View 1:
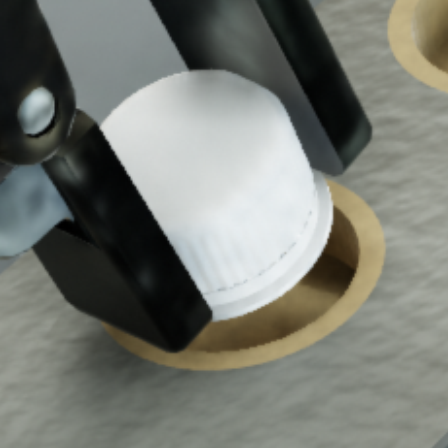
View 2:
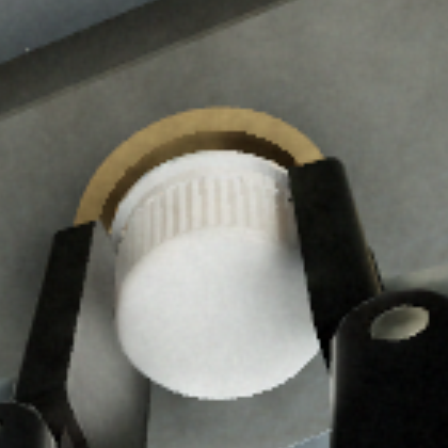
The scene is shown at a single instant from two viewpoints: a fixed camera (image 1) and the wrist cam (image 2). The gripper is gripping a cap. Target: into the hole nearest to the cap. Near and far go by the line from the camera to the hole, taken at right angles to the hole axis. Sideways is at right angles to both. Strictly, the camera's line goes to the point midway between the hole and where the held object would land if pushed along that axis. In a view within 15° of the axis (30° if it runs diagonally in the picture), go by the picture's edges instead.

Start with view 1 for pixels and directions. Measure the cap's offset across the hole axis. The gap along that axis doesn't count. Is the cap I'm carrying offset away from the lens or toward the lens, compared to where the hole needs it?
It's offset away from the lens.
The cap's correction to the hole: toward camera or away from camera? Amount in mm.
Toward camera, 1 mm.
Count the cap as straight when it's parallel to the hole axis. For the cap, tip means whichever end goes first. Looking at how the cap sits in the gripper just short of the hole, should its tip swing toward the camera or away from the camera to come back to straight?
Its tip should swing 8° toward the camera.
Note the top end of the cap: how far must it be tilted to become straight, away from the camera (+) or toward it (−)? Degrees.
8°
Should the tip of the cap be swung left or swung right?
It should be swung left.
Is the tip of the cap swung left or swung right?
It's swung right.
